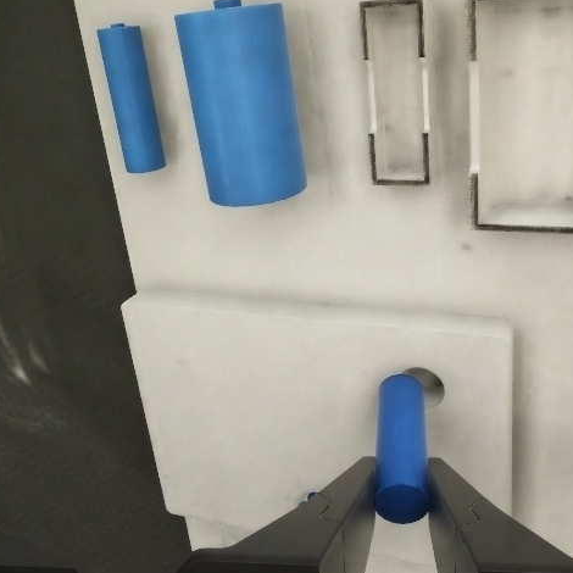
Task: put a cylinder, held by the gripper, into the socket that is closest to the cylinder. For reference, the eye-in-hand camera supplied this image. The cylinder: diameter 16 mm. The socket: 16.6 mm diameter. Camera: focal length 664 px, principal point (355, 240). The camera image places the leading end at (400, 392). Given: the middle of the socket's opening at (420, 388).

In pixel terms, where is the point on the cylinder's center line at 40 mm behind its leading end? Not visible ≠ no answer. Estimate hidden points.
(401, 479)

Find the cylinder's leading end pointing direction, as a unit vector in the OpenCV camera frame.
[0.06, -0.42, 0.90]

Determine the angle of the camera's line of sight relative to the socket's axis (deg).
36.4°

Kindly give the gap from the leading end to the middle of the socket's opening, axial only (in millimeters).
4.3 mm

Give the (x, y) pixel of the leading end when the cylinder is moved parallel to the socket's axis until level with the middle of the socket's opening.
(404, 385)

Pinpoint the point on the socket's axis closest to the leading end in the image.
(417, 395)

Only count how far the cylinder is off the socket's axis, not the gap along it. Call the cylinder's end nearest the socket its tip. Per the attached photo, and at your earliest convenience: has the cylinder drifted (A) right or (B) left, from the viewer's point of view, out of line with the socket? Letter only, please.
B

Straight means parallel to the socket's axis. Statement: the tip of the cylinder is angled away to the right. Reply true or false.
false

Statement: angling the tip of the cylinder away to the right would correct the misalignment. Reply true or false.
true
